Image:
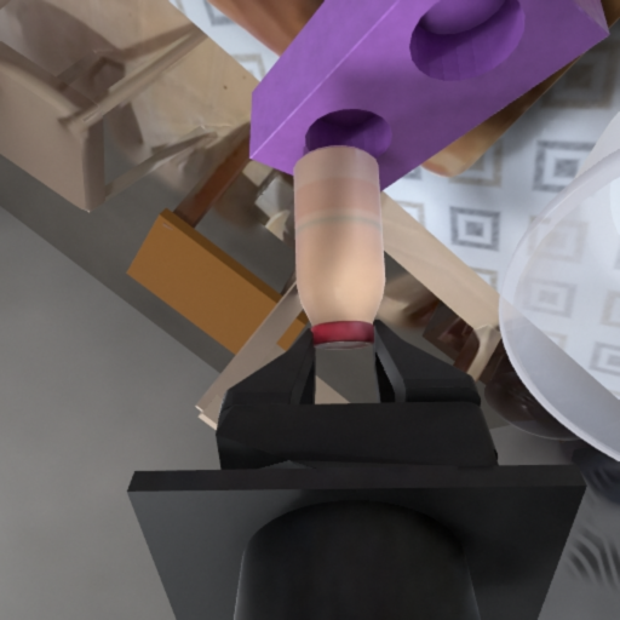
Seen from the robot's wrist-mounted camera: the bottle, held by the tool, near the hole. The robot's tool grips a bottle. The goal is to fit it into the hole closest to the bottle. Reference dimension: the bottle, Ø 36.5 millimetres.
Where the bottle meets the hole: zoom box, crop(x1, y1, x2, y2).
crop(110, 90, 460, 440)
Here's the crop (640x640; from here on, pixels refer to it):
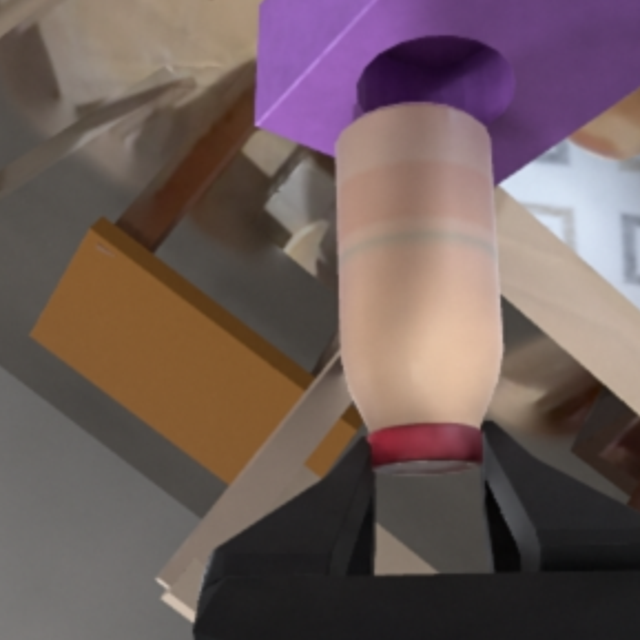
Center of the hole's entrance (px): (435, 91)
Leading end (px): (411, 136)
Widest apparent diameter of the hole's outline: 158 px
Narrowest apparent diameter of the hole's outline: 103 px
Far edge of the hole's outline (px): (436, 139)
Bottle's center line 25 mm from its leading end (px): (416, 234)
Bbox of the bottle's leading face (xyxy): [339, 99, 484, 169]
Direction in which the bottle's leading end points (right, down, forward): [-0.03, -0.98, 0.21]
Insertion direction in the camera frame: [-0.01, -0.94, 0.35]
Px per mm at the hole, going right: 4.2
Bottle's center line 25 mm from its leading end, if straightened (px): (414, 227)
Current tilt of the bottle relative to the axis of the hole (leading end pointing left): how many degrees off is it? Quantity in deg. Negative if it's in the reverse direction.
1
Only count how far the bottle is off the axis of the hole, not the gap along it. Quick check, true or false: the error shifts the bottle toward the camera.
False
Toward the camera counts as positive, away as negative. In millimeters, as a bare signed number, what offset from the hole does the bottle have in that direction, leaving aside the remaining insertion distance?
-5
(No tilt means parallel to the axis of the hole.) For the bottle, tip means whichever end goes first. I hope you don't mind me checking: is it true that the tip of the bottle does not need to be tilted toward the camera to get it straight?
Yes
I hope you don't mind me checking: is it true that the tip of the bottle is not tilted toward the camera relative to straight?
No
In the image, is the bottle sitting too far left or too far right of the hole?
Left
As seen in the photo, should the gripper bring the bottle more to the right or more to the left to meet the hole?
It should bring it more to the right.
